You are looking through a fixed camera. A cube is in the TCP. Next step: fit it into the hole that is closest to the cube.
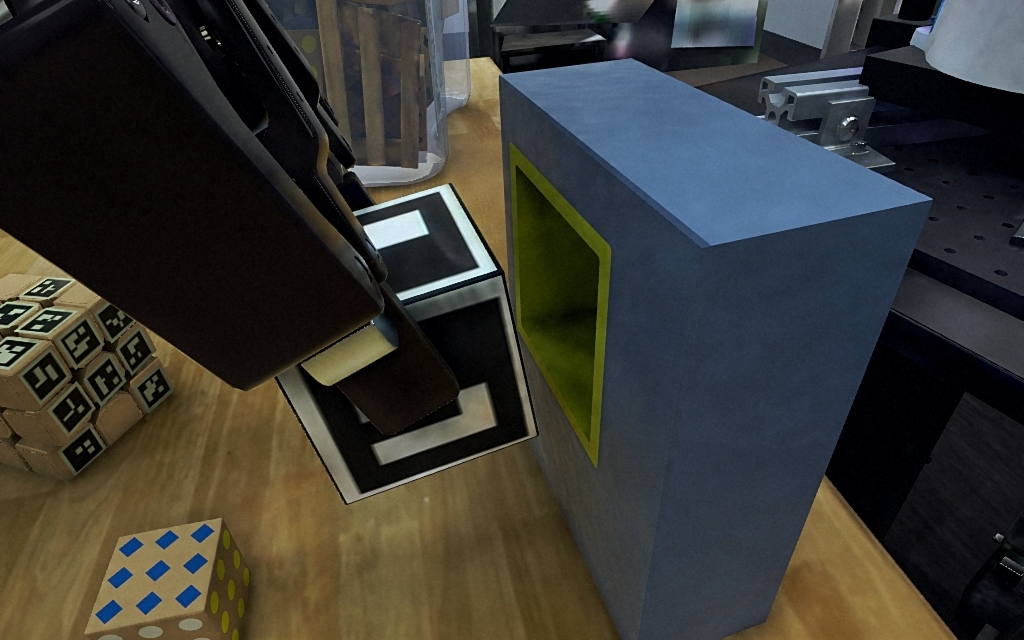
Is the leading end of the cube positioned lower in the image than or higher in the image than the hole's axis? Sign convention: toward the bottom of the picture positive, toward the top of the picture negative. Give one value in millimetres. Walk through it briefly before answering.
Leading end at [494, 304], hole at [551, 299]
Gap along the axis ≈ 14.7 mm
Pushed straight in, it lands at [542, 294]
Its miss has a component of 6.2 px toward the top of the picture
Scale that way ≈ 3.45 px/mm
Offset = 6.2 / 3.45 = 1.8 mm
Answer: -1.8
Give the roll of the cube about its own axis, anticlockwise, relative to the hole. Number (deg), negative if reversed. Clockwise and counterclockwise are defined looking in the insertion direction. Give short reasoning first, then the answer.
Across its leading end, its midline runs from [474, 219] to [511, 375]
Matched to the hole, that would run from [475, 220] to [511, 374]
So it's rolled about 1° anticlockwise
Answer: 1
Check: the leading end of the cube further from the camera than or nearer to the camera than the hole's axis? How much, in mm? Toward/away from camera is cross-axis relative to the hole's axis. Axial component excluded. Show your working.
Leading end at [494, 304], hole at [551, 299]
Gap along the axis ≈ 14.7 mm
Pushed straight in, it lands at [542, 294]
Its miss has a component of 7.9 px further from the camera
Scale that way ≈ 1.0 px/mm
Offset = 7.9 / 1.0 = 7.9 mm
Answer: Further, 7.9 mm
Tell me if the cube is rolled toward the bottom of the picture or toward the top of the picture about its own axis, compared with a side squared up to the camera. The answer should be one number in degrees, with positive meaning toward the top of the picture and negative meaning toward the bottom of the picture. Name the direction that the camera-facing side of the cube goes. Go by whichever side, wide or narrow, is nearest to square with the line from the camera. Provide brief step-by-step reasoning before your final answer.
Across its leading end, its midline runs from [474, 219] to [511, 375]
Square to the camera, that would run from [464, 212] to [524, 396]
So it's rolled about 35° toward the bottom of the picture
Answer: -35
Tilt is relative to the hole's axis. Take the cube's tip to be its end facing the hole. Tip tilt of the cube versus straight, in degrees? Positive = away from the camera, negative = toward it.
-5°
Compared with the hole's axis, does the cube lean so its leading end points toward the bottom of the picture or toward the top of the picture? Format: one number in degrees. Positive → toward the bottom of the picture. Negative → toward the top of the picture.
-6
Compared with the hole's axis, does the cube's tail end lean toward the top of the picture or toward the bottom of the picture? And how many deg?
Down, 6°
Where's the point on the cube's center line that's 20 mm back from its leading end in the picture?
[428, 326]
